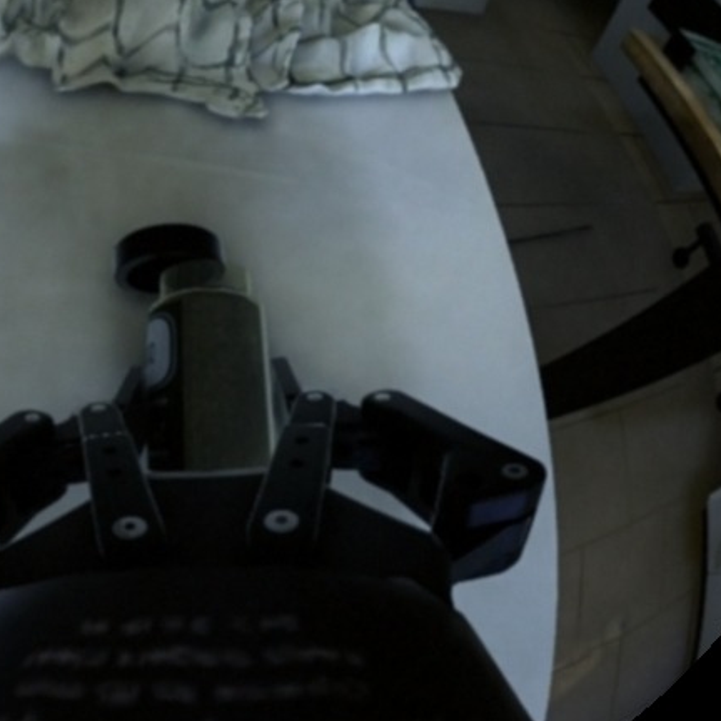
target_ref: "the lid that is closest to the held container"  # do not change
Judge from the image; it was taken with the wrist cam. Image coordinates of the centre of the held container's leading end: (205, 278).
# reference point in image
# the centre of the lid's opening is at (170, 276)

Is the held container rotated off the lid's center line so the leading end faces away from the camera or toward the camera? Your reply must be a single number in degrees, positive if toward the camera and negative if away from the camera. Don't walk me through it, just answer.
0

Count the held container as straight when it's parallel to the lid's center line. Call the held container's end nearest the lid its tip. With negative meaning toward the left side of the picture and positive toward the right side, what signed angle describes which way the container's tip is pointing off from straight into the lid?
+6°

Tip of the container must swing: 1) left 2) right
1

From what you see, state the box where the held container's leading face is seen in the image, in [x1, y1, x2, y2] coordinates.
[161, 259, 249, 294]

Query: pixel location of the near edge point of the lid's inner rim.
(166, 257)

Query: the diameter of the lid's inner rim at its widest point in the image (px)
88 px

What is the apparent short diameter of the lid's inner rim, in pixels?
36 px

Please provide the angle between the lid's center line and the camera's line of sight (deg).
66 degrees

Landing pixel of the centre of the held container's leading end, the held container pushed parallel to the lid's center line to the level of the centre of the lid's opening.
(204, 272)

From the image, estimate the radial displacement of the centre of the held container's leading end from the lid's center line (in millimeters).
13.7 mm

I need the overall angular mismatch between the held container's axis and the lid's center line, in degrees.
6 degrees
